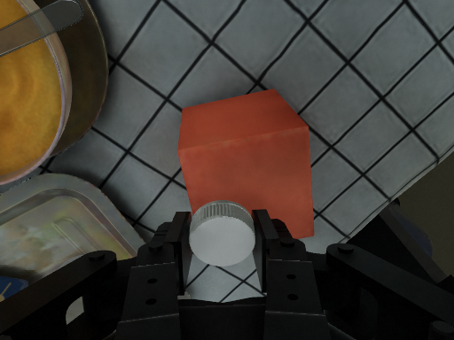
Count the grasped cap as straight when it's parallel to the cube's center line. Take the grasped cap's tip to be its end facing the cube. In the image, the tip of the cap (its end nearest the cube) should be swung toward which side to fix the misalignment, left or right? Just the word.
left
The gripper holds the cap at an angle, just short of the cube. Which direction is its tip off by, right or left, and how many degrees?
Right, 3.1 degrees
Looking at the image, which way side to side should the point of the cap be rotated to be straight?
Left
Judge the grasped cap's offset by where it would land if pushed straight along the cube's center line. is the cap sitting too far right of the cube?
no
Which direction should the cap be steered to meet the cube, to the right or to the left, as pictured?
It should be steered to the right.
